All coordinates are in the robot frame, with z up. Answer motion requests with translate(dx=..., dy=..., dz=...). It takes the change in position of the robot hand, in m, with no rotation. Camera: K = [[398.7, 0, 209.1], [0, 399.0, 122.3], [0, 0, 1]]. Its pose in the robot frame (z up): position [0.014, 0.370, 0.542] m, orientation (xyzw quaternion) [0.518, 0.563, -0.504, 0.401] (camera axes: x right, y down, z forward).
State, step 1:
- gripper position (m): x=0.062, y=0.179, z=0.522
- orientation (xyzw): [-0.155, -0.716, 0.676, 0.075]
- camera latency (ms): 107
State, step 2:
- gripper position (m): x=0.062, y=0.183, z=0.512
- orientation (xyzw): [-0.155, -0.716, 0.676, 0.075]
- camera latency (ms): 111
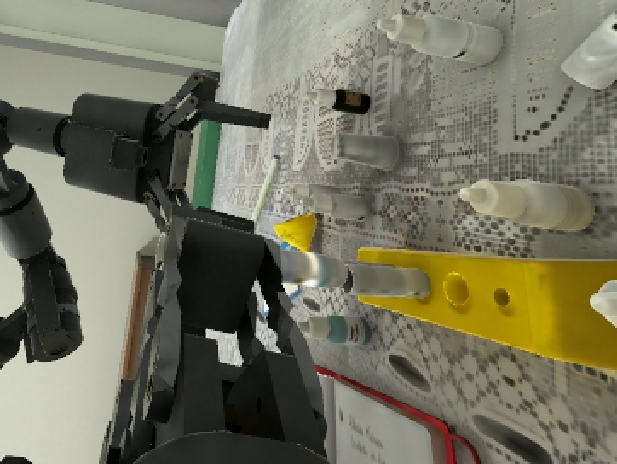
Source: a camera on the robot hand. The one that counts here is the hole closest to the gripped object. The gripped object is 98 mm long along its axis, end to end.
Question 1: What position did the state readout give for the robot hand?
x=0.062, y=0.183, z=0.512

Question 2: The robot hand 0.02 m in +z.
translate(dx=0.000, dy=0.000, dz=0.020)

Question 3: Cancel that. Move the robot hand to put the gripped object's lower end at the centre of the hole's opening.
translate(dx=0.002, dy=0.004, dz=-0.066)

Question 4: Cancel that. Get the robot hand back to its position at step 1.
translate(dx=0.000, dy=-0.004, dz=0.010)
